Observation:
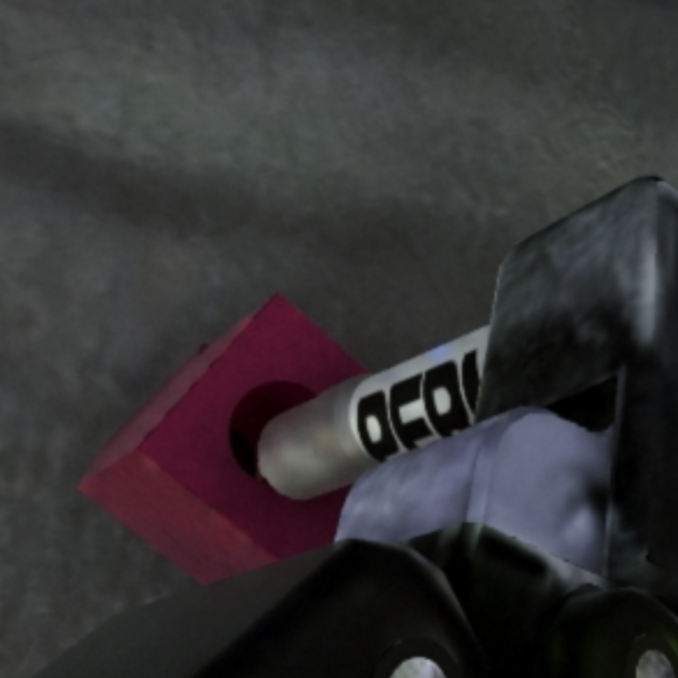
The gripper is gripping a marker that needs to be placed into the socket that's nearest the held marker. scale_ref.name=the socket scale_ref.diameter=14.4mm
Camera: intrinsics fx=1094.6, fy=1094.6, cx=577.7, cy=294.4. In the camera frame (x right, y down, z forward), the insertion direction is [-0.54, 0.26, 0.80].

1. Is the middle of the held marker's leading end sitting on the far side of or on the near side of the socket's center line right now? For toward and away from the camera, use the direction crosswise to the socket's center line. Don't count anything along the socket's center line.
Near side
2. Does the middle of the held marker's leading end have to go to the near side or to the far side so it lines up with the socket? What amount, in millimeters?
Far side, 4 mm
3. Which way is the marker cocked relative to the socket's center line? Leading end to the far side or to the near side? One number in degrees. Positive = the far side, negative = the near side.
-16
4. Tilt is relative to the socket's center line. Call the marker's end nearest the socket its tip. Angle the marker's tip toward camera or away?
away
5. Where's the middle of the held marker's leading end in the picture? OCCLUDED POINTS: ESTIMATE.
(264, 468)
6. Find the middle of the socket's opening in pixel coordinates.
(282, 433)
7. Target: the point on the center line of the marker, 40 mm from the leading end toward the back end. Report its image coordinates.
(466, 387)
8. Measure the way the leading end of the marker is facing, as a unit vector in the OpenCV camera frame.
[-0.73, 0.32, 0.60]
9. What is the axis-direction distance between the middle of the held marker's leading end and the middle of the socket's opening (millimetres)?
0 mm
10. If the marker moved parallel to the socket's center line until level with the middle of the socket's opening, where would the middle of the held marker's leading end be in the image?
(264, 468)
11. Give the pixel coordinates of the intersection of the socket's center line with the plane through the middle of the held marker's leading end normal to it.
(282, 433)
